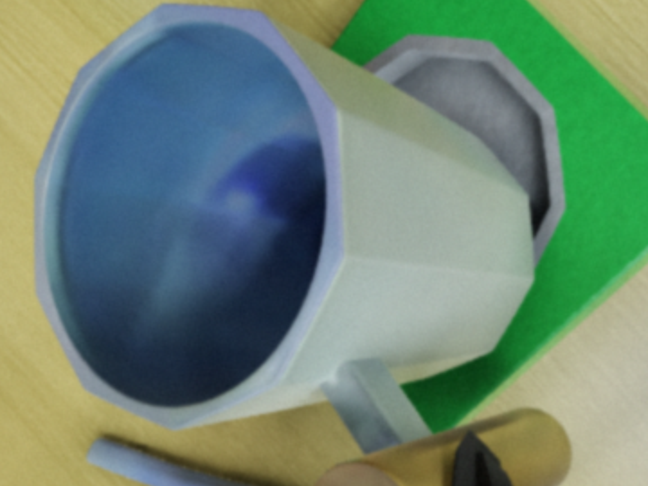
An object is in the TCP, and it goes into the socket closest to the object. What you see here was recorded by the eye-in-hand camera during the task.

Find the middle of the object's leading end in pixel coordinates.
(418, 251)
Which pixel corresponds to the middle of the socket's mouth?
(426, 181)
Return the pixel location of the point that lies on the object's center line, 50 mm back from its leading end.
(328, 236)
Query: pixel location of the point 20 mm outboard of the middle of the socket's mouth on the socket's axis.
(394, 181)
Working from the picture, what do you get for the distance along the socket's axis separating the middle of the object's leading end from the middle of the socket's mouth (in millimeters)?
8.7 mm
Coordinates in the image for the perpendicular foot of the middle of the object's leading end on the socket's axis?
(413, 181)
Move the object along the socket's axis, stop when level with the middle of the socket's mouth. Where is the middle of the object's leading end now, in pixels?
(431, 249)
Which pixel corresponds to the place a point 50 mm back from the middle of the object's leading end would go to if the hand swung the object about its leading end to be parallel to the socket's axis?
(322, 265)
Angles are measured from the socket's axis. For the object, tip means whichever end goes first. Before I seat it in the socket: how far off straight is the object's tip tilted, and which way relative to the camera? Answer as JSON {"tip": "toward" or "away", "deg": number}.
{"tip": "away", "deg": 3}
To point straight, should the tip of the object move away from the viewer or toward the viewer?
toward
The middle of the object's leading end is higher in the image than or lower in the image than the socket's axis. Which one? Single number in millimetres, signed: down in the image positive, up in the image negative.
22.5
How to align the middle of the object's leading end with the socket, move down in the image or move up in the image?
up
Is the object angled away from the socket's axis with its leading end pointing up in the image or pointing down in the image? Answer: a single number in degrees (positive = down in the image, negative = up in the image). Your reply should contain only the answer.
9
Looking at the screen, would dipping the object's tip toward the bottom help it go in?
No
